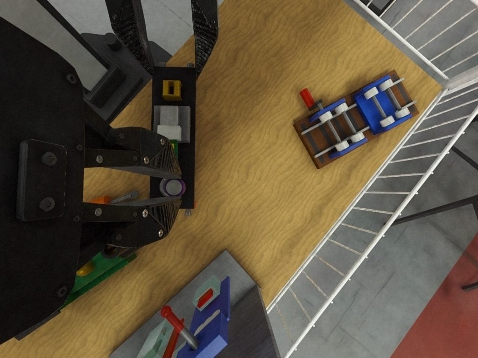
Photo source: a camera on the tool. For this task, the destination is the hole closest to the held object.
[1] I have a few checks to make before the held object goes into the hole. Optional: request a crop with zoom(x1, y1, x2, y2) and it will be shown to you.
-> zoom(110, 140, 210, 240)
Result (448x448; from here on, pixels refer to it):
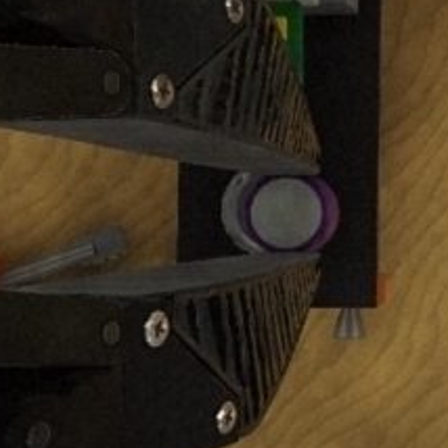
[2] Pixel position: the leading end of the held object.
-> (298, 213)
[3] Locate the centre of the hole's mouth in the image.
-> (270, 208)
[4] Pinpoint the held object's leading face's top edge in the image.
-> (298, 172)
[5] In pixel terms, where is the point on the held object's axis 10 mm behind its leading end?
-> (286, 212)
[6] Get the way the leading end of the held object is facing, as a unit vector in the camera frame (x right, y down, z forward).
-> [-0.04, 0.05, 1.00]
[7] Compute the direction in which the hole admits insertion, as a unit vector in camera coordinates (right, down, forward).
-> [-0.05, 0.04, 1.00]
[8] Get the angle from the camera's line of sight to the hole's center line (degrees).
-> 15°
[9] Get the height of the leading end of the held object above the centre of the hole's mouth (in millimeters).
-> 16 mm
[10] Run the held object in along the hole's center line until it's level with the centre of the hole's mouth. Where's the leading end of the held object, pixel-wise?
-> (314, 213)
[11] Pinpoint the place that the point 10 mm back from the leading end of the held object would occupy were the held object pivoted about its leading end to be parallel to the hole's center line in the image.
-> (286, 213)
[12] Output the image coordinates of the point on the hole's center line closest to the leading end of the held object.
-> (251, 208)
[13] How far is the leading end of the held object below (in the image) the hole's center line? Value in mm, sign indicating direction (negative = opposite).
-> +1
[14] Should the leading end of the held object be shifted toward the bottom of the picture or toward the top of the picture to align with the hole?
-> up
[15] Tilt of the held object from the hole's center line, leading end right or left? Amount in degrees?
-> 0°
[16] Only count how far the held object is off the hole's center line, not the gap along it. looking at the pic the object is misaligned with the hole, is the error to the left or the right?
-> to the right
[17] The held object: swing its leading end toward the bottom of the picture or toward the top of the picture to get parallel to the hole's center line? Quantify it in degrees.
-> 0°
